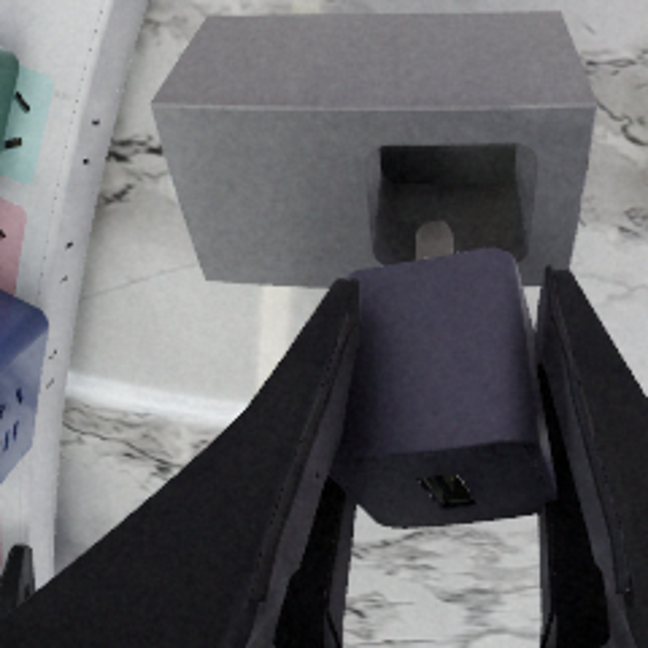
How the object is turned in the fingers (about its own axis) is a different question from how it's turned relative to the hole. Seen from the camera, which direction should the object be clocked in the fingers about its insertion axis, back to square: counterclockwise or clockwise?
clockwise

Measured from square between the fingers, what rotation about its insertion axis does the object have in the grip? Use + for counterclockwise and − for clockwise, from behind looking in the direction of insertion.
14°

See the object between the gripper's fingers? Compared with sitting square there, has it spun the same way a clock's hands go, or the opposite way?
It has spun the opposite way to a clock's hands, by 14°.

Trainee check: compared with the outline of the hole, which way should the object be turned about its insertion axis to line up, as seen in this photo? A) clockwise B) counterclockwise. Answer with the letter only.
A

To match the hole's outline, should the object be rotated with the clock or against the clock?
with

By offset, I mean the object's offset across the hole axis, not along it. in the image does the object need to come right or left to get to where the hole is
right
